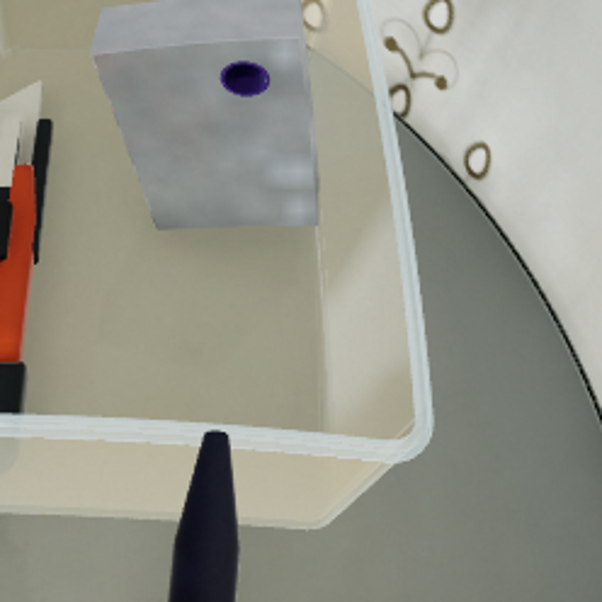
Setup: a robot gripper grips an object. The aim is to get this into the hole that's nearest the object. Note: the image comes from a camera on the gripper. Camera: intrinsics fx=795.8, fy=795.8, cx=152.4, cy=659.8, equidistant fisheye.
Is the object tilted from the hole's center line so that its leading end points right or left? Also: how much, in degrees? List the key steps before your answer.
Leading end at (216, 429)
20 mm back along its center line: (206, 554)
If it were straight, that would be at (205, 553)
The difference has a component of 0.4 px right
At about 6.83 px/mm, that's 0.4 / 6.83 = 0.1 mm
Its back end leans asin(0.1 / 20) = 0° that way
So: 0 degrees
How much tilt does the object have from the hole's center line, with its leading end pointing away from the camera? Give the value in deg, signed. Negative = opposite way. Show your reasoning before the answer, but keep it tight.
If it were straight, the object would be seen about 65° from end-on
It's seen about 66° from end-on
Its back end leans 66 - 65 = 1° away from the camera, so its leading end points toward the camera
So: -1
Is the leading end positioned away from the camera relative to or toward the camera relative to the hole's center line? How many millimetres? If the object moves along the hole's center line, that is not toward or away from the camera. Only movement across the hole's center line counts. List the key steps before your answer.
Leading end at (216, 429), hole at (245, 79)
Gap along the axis ≈ 87.4 mm
Pushed straight in, it lands at (245, 65)
Its miss has a component of 13.9 px toward the camera
Scale that way ≈ 3.42 px/mm
Offset = 13.9 / 3.42 = 4.1 mm
So: Toward, 4.1 mm
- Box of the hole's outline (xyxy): [223, 64, 266, 93]
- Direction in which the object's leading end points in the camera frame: [0.10, -0.99, 0.12]
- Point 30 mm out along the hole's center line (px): (238, 174)
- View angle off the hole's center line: 40 degrees
